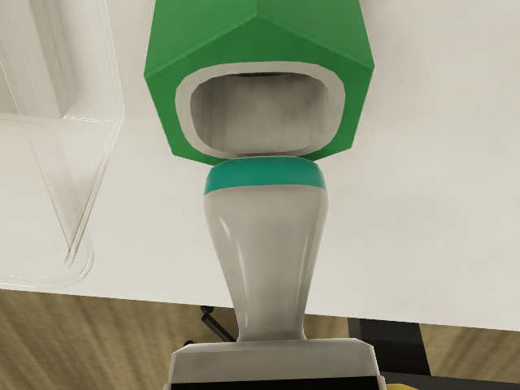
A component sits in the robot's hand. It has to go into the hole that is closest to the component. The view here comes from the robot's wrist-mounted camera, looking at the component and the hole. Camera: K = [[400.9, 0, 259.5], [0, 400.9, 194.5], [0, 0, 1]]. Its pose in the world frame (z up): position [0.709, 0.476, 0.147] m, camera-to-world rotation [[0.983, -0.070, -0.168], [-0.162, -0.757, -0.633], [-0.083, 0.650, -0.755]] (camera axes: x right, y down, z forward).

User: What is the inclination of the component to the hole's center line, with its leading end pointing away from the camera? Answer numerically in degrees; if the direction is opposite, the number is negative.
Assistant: -8
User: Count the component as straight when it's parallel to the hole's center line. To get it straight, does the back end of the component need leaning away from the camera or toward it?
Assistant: Toward the camera
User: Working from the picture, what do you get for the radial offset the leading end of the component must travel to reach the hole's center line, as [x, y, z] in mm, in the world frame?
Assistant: [1.5, 11.6, 4.2]
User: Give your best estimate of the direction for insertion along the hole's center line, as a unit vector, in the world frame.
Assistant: [-0.05, 0.34, -0.94]
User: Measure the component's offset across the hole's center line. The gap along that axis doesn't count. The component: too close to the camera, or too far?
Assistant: Too far
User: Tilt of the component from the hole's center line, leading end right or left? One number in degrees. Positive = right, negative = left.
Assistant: 0
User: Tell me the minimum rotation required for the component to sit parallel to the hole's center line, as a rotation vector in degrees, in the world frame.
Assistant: [-8, 1, 1]
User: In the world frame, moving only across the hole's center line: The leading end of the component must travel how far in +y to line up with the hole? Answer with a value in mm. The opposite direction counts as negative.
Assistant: 11.6
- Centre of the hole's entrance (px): (260, 117)
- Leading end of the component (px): (264, 169)
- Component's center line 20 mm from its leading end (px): (267, 255)
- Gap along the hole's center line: 4.9 mm
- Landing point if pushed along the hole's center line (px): (263, 152)
